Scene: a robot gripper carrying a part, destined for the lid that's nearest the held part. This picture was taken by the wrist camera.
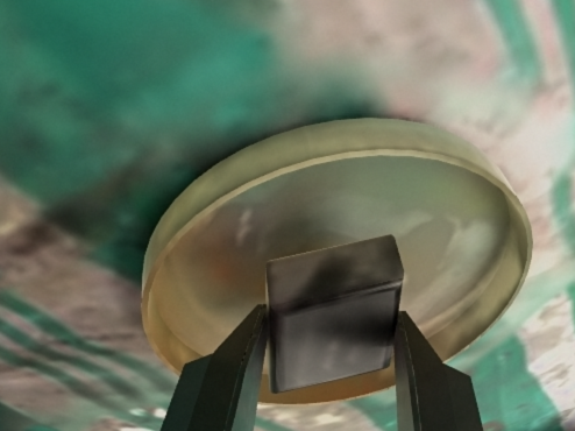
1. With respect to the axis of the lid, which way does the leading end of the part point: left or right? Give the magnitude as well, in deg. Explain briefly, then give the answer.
Leading end at (322, 295)
10 mm back along its center line: (327, 328)
If it were straight, that would be at (330, 327)
The difference has a component of 2.3 px left
At about 4.09 px/mm, that's 2.3 / 4.09 = 0.6 mm
Its back end leans asin(0.6 / 10) = 3° that way, so its leading end points right
So: Right, 3 deg
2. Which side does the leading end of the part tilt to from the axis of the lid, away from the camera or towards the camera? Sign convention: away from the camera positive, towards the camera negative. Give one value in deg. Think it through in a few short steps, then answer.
If it were straight, the part would be seen about 54° from end-on
It's seen about 54° from end-on
Its back end leans 54 - 54 = 0°
So: 0
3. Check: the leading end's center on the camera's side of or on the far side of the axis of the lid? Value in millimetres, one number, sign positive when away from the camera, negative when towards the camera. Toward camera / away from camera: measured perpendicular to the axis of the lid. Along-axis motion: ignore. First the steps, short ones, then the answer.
Leading end at (322, 295), lid at (346, 309)
Gap along the axis ≈ 2.9 mm
Pushed straight in, it lands at (320, 287)
Its miss has a component of 27.6 px towards the camera
Scale that way ≈ 2.2 px/mm
Offset = 27.6 / 2.2 = 12.5 mm
So: -12.5
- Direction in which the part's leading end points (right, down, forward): [-0.13, -0.70, 0.70]
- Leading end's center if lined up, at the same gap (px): (348, 317)
